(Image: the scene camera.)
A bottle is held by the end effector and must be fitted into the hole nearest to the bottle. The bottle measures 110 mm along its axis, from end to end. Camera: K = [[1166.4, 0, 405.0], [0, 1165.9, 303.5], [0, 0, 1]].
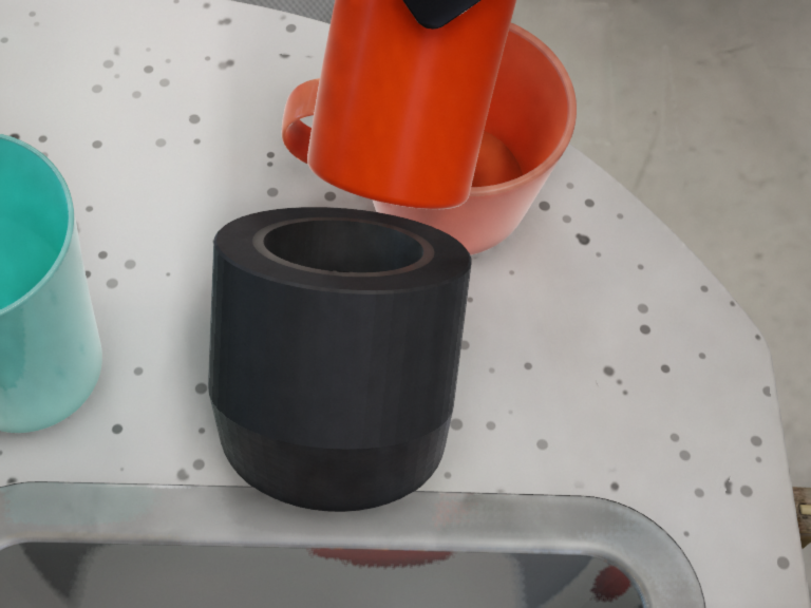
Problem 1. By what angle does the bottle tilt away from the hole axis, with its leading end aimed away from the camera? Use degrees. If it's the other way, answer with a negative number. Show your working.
Leading end at (386, 183)
30 mm back along its center line: (420, 38)
If it were straight, that would be at (400, 35)
The difference has a component of 0.5 px away from the camera
At about 0.77 px/mm, that's 0.5 / 0.77 = 0.6 mm
Its tail end leans asin(0.6 / 30) = 1° that way, so its leading end points towards the camera
Final answer: -1

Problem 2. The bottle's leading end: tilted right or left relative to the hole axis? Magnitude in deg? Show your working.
Leading end at (386, 183)
30 mm back along its center line: (420, 38)
If it were straight, that would be at (400, 35)
The difference has a component of 20.5 px right
At about 5.1 px/mm, that's 20.5 / 5.1 = 4.0 mm
Its tail end leans asin(4.0 / 30) = 8° that way, so its leading end points left
Final answer: 8° left

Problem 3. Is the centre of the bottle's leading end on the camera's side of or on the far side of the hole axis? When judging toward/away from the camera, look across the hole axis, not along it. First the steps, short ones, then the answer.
Leading end at (386, 183), hole at (344, 244)
Gap along the axis ≈ 19.0 mm
Pushed straight in, it lands at (378, 270)
Its miss has a component of 22.7 px towards the camera
Scale that way ≈ 1.51 px/mm
Offset = 22.7 / 1.51 = 15.0 mm
Final answer: Camera's side

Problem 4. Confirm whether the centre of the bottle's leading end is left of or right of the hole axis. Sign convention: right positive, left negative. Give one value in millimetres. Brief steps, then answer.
Leading end at (386, 183), hole at (344, 244)
Gap along the axis ≈ 19.0 mm
Pushed straight in, it lands at (378, 270)
Its miss has a component of 36.7 px right
Scale that way ≈ 4.62 px/mm
Offset = 36.7 / 4.62 = 7.9 mm
Final answer: 7.9
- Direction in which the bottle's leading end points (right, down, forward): [-0.23, 0.91, 0.33]
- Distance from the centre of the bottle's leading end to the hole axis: 17.0 mm
